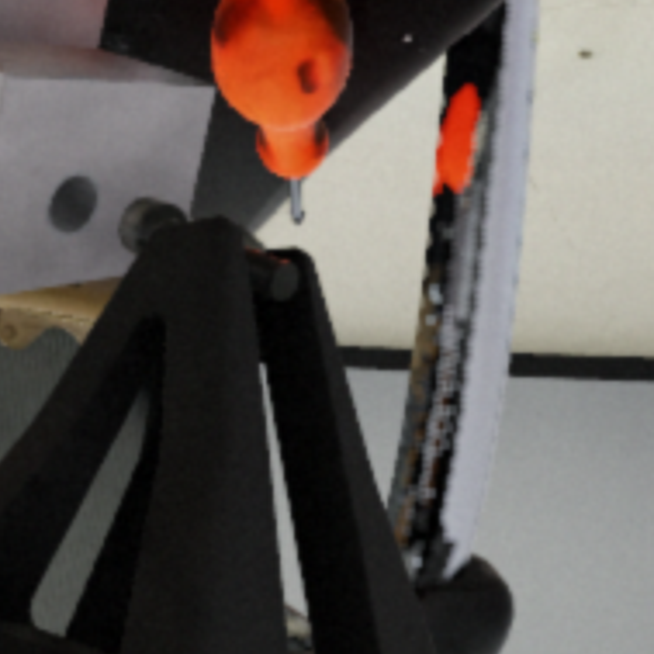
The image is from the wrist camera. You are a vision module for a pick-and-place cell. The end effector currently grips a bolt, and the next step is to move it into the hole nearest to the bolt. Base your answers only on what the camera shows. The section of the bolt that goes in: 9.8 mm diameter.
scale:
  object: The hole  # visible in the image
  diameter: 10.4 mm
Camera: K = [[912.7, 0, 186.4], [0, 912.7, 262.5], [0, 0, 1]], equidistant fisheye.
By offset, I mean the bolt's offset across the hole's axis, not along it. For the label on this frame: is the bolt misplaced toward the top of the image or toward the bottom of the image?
Top

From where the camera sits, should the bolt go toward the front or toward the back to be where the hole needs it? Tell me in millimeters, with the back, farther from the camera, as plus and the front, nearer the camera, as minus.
-3.6 mm

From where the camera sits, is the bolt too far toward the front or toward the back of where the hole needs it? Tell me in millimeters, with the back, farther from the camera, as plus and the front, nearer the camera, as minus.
+3.6 mm

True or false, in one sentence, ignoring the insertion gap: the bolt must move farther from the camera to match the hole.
False, it must not move farther from the camera.

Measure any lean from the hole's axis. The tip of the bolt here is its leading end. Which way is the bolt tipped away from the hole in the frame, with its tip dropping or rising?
dropping

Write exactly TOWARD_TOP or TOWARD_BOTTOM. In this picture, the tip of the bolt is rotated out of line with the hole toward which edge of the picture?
TOWARD_BOTTOM

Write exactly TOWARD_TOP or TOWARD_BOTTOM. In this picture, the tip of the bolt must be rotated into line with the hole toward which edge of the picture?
TOWARD_TOP

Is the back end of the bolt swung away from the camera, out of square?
No
